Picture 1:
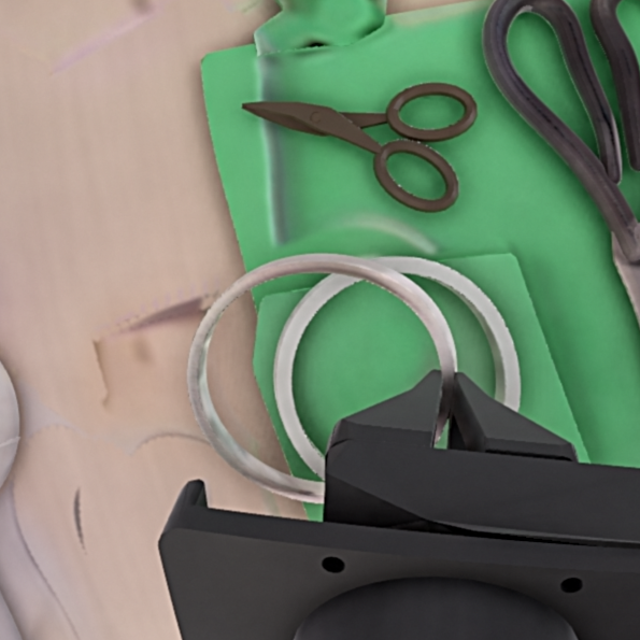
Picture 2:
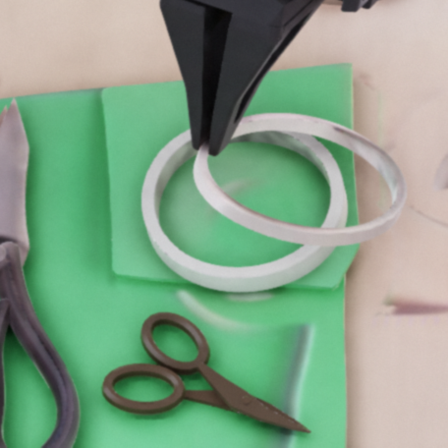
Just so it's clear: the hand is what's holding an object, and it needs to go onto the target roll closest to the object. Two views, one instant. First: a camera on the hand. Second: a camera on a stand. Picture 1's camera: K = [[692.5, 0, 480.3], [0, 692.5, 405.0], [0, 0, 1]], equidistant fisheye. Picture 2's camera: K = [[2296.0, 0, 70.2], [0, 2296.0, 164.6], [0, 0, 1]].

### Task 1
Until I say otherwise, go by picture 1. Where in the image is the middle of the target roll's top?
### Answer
(401, 383)
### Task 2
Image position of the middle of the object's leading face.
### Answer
(321, 377)
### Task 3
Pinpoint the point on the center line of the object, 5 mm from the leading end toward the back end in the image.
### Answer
(318, 383)
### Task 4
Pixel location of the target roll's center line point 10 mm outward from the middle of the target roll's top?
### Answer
(403, 386)
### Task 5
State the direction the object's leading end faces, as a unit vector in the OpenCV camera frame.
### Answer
[-0.02, -0.42, 0.91]
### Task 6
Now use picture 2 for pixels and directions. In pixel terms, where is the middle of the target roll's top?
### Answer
(240, 194)
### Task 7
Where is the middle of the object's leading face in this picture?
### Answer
(297, 185)
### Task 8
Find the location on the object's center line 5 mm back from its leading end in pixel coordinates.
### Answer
(300, 176)
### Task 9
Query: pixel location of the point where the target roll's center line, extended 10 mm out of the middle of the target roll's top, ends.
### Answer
(239, 179)
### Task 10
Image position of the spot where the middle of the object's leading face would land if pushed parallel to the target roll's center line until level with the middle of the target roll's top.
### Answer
(299, 213)
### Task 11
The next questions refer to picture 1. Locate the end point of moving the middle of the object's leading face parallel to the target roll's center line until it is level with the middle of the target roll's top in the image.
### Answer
(323, 372)
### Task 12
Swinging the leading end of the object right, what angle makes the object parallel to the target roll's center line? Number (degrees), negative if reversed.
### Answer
-10
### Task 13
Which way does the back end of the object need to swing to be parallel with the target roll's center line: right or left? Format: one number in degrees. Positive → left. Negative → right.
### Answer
-10
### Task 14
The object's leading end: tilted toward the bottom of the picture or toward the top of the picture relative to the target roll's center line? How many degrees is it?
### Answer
Up, 18°
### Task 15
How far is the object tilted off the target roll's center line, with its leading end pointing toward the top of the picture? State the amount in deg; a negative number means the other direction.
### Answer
18
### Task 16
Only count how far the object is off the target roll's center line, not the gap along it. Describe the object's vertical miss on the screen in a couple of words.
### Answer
Too far up
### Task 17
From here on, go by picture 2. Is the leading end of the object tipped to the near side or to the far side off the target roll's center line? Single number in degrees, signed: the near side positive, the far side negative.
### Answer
14
